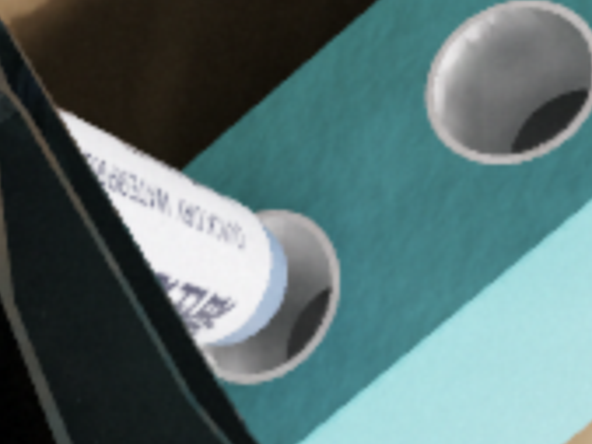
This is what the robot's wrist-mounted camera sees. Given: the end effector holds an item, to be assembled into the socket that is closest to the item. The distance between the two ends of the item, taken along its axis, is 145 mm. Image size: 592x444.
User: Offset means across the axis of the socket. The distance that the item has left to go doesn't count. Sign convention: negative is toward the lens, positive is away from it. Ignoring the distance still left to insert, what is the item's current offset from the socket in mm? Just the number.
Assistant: 2.1

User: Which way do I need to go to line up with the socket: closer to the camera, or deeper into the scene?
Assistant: Closer to the camera.

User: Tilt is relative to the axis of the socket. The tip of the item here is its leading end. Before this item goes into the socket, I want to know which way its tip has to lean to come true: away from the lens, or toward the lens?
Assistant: Toward the lens

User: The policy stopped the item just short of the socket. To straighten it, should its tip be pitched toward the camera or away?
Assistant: Its tip should be pitched toward the camera.
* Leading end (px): (229, 280)
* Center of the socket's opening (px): (258, 294)
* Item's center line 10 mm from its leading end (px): (193, 266)
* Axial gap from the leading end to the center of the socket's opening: 3.6 mm
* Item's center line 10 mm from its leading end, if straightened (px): (185, 254)
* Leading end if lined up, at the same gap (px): (244, 285)
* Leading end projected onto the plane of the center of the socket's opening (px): (244, 289)
